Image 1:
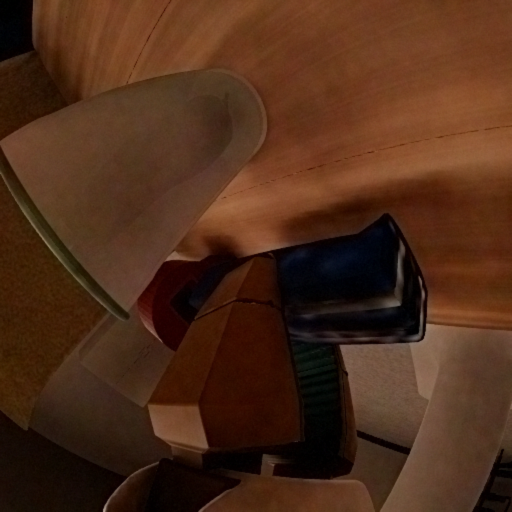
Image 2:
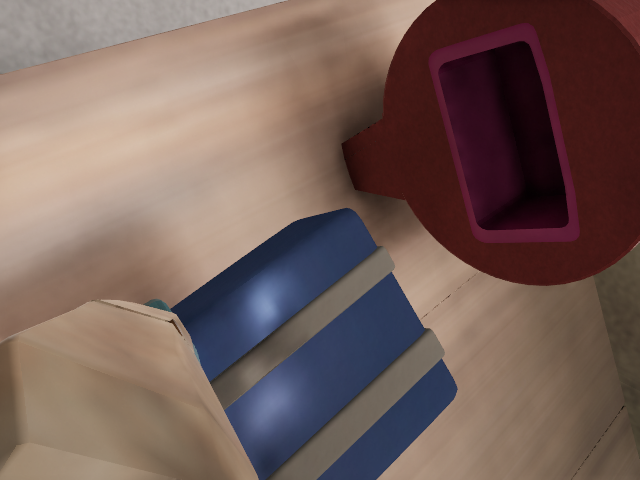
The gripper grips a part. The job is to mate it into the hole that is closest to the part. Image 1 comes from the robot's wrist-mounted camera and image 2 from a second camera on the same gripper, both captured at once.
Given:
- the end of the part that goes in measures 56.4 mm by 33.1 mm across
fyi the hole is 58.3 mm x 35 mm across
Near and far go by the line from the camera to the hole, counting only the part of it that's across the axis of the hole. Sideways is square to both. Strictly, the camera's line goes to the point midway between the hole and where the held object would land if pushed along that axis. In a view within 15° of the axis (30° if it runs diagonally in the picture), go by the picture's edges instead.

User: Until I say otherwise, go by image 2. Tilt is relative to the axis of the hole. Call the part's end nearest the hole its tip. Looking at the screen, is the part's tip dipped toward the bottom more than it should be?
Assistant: No
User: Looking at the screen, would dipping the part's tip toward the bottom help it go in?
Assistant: Yes
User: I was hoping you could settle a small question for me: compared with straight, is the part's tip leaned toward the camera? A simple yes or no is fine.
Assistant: Yes
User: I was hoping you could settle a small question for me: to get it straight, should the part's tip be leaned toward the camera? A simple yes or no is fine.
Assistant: No
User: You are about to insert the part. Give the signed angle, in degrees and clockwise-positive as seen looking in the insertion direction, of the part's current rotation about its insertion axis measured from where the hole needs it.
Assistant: -9°
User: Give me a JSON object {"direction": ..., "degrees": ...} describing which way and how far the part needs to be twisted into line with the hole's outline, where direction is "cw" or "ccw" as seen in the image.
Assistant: {"direction": "cw", "degrees": 9}
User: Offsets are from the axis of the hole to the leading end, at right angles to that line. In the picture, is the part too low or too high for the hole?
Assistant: It's too low in the picture.
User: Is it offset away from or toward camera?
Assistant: Away
